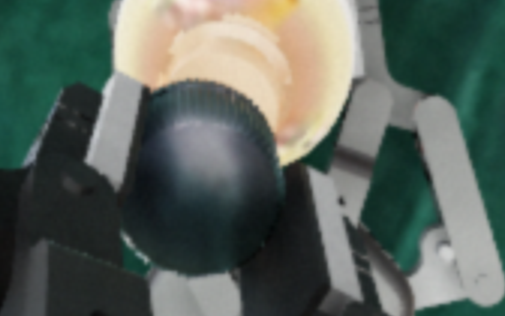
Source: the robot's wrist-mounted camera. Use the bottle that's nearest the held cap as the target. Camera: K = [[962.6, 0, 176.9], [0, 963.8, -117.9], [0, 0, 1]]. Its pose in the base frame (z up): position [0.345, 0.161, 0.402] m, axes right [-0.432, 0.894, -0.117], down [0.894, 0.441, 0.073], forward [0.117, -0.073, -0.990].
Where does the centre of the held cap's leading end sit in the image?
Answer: [195, 157]
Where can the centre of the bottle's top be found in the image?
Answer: [219, 111]
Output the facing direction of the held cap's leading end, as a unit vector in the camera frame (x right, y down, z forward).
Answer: [-0.01, -0.12, 0.99]
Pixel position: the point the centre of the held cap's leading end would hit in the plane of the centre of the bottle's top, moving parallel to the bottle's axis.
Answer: [208, 111]
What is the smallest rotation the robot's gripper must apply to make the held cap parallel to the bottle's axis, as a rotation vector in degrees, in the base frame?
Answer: [8, 1, 0]
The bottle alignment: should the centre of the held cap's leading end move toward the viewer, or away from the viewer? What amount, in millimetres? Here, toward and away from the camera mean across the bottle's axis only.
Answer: 0.6 mm toward
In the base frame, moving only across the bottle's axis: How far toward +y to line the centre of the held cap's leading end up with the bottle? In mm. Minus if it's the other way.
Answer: 2.1
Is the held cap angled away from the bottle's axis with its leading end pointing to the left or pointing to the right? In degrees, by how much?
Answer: 8° left
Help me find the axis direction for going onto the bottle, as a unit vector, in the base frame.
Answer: [0.00, 0.00, -1.00]
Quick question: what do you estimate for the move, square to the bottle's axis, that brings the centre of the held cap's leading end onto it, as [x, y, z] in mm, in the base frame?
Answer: [-1.0, 2.1, 0.0]
